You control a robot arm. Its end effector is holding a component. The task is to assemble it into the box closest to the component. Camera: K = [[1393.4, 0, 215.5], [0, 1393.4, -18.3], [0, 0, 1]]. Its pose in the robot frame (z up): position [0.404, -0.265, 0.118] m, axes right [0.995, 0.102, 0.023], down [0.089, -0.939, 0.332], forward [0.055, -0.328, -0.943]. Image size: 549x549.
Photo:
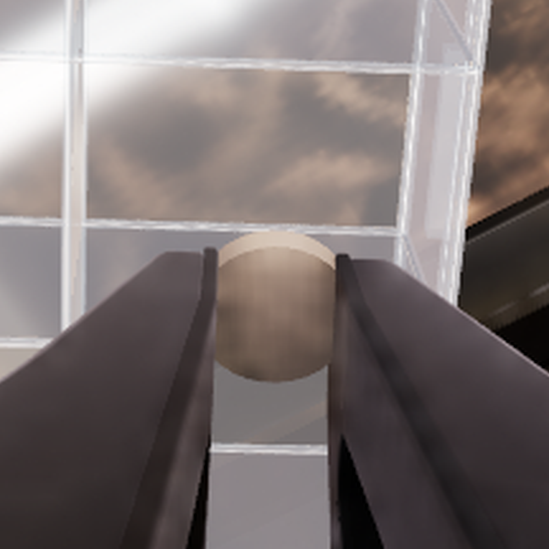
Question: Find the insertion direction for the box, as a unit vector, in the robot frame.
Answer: [0.00, 0.00, -1.00]
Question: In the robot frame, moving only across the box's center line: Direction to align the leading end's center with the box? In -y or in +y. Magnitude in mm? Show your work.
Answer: Move right ≈ 0.0 mm, along [0.98, 0.21, 0.00]
Move away from the camera ≈ -5.9 mm, along [0.21, -0.98, 0.00]
y: 0.0 × 0.21 + -5.9 × -0.98 = 5.8 mm
Final answer: +y, 5.8 mm
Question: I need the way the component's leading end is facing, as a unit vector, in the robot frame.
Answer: [0.02, 0.02, -1.00]
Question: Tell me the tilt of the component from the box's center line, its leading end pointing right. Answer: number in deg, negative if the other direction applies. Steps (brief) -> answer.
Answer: Leading end at [273, 289]
10 mm back along its center line: [278, 367]
If it were straight, that would be at [281, 365]
The difference has a component of 3.6 px left
At about 14.05 px/mm, that's 3.6 / 14.05 = 0.3 mm
Its tail end leans asin(0.3 / 10) = 2° that way, so its leading end points right
Final answer: 2
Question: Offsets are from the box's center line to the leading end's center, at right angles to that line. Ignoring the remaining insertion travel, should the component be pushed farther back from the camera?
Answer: No.
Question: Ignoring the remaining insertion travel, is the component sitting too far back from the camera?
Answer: Yes.
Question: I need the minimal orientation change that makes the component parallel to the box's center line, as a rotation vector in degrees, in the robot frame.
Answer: [-1, 1, 0]
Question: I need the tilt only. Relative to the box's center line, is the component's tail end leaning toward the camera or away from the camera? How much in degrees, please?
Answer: Away, 1 deg
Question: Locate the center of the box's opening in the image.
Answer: [264, 210]
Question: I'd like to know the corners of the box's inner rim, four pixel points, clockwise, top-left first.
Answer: [72, 62], [471, 74], [441, 347], [70, 338]
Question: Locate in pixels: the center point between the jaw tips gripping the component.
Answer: [274, 322]
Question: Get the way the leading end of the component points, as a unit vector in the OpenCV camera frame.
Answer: [0.00, -0.35, 0.94]
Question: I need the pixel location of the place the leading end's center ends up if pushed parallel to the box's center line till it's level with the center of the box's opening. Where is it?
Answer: [271, 276]
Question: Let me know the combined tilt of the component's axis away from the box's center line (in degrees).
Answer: 2 deg
